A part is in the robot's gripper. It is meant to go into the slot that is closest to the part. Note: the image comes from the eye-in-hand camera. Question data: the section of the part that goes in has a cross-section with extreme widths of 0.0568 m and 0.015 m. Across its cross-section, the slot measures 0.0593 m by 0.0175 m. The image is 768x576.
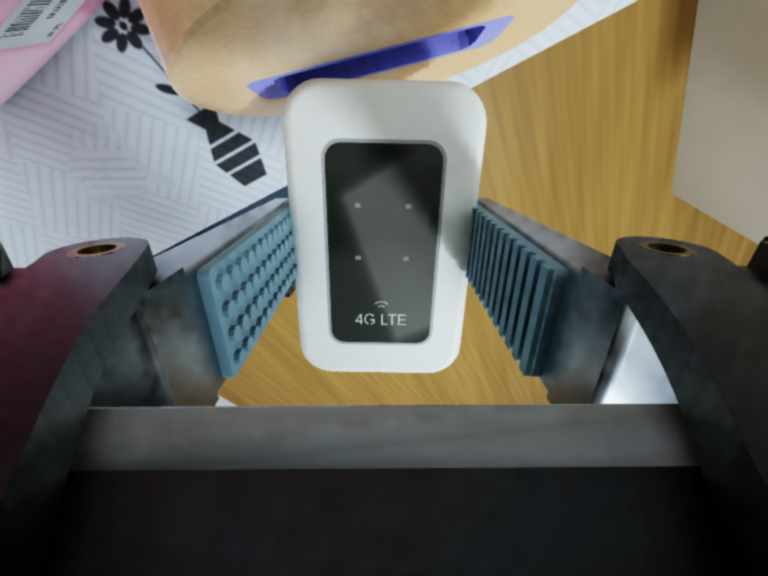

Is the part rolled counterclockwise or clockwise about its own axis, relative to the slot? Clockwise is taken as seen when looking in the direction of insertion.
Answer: Counterclockwise
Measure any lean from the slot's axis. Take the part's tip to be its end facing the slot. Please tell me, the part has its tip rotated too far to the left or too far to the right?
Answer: Too far to the right.
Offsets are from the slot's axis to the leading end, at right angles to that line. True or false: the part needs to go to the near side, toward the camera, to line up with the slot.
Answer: False
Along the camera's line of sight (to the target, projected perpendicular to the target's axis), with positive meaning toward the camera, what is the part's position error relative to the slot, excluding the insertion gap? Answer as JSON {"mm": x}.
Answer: {"mm": 6}
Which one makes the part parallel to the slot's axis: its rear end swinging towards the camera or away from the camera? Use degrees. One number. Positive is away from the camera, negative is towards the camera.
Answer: -1
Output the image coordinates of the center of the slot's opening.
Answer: [377, 62]
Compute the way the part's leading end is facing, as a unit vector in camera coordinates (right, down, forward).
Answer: [0.02, -0.93, -0.36]
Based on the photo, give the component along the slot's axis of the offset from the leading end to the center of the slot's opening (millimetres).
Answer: 7 mm
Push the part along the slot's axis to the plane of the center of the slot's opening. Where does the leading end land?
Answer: [380, 55]
